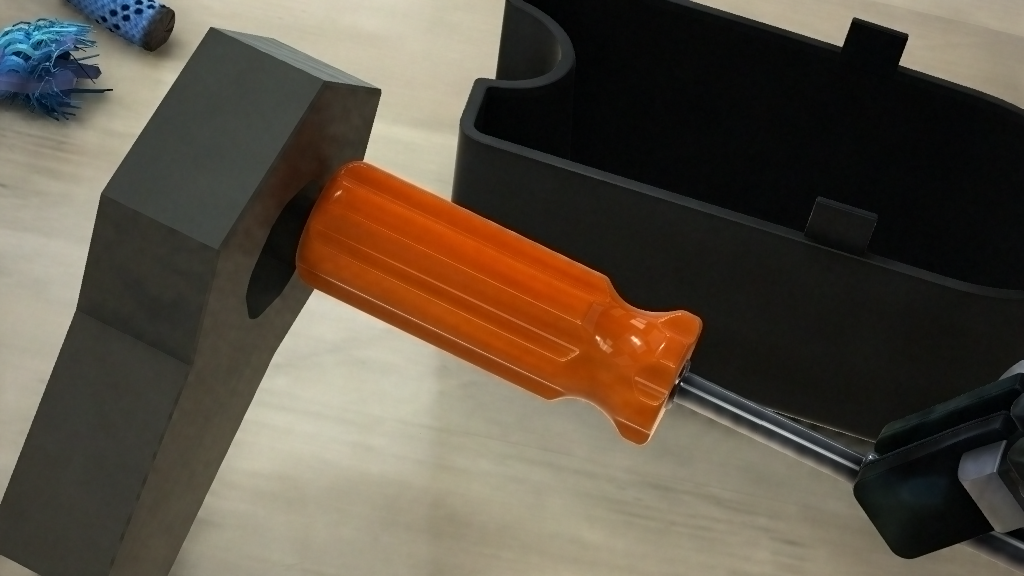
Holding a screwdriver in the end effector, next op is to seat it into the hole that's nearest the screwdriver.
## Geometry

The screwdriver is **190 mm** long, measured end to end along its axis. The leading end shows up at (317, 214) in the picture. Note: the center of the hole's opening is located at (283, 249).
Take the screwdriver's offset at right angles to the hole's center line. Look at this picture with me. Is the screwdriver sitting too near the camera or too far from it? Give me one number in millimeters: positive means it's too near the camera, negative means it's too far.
+2.8 mm

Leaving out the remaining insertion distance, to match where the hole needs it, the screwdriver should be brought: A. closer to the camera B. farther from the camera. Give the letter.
B

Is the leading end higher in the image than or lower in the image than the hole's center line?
higher

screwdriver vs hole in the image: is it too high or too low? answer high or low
high

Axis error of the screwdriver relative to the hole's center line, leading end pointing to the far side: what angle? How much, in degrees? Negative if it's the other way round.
-6

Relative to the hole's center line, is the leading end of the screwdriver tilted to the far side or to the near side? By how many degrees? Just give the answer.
6° to the near side

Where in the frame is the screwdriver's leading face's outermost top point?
(343, 159)

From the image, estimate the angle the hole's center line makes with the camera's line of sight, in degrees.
75

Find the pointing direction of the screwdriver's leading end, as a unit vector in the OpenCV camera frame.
[-0.90, -0.43, 0.09]

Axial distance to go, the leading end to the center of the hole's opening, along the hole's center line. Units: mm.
4.1 mm

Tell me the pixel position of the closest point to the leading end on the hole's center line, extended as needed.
(300, 257)

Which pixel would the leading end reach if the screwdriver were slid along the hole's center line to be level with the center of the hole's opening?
(300, 206)
